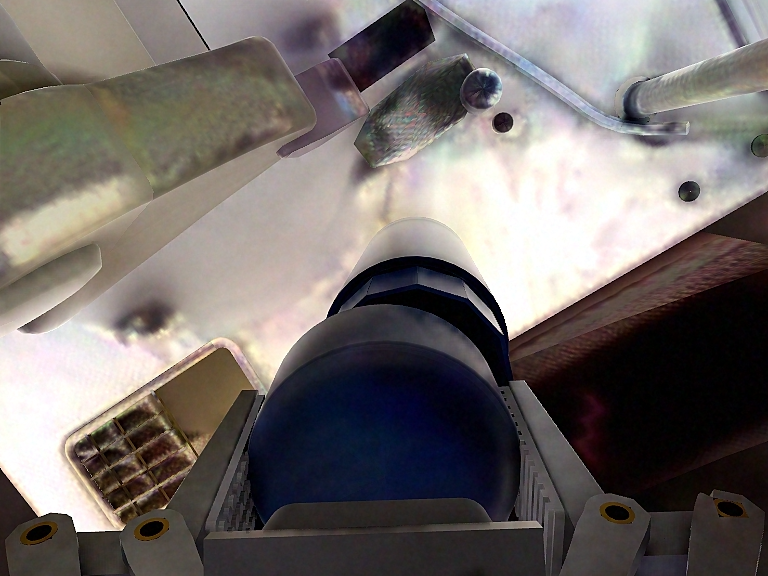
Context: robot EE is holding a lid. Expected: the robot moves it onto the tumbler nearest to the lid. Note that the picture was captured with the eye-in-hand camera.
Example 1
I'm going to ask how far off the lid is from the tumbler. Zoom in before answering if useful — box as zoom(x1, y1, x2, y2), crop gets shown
zoom(200, 116, 660, 576)
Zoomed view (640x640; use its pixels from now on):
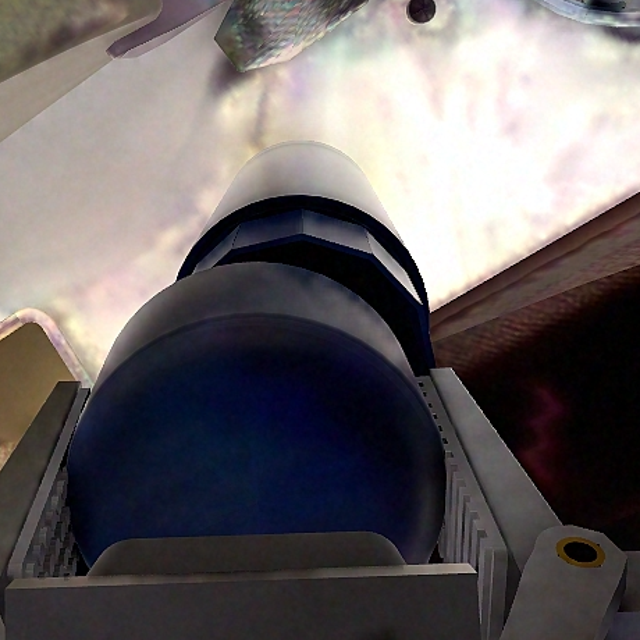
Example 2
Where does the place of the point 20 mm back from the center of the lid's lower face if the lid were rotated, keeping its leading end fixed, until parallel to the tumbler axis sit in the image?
(250, 457)
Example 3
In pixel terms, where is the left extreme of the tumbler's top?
(161, 357)
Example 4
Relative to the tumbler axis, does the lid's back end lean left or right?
Right
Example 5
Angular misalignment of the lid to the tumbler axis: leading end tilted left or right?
Left
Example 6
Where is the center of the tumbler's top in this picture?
(297, 368)
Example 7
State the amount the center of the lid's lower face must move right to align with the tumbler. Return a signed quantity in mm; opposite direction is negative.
8
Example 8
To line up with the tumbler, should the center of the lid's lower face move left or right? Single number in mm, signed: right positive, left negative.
8
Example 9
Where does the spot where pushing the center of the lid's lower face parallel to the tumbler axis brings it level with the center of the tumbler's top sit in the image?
(258, 397)
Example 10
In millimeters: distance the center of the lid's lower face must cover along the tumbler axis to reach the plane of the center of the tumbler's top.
8 mm
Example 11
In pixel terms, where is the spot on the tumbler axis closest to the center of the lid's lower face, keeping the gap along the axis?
(297, 382)
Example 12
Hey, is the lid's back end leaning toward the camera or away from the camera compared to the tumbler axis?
Away
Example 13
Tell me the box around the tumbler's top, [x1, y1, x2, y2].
[161, 233, 436, 494]
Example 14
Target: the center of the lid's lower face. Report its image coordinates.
(256, 413)
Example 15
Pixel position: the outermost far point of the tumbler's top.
(287, 494)
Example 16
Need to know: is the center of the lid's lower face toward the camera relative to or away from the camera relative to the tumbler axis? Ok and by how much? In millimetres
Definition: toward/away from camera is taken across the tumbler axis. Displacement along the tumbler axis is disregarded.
Away, 7 mm
